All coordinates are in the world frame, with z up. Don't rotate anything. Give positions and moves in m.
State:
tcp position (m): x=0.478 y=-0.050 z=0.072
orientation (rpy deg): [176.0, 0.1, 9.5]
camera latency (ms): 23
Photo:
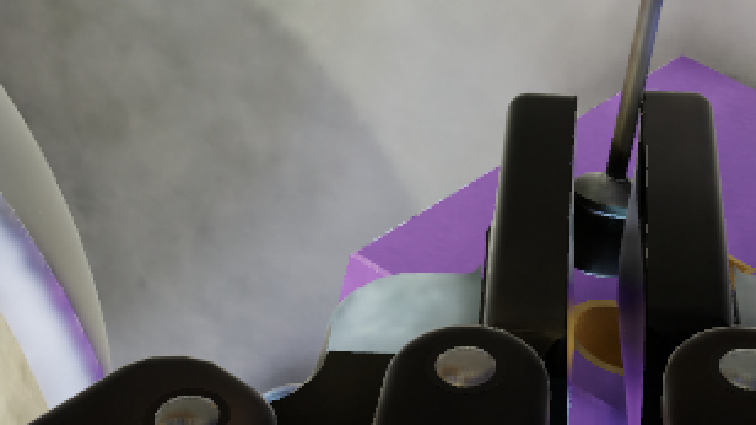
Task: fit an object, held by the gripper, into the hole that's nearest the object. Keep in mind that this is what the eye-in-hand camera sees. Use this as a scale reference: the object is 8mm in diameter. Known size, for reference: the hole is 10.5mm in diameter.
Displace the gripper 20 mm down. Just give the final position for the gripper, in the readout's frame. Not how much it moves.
x=0.478 y=-0.050 z=0.052
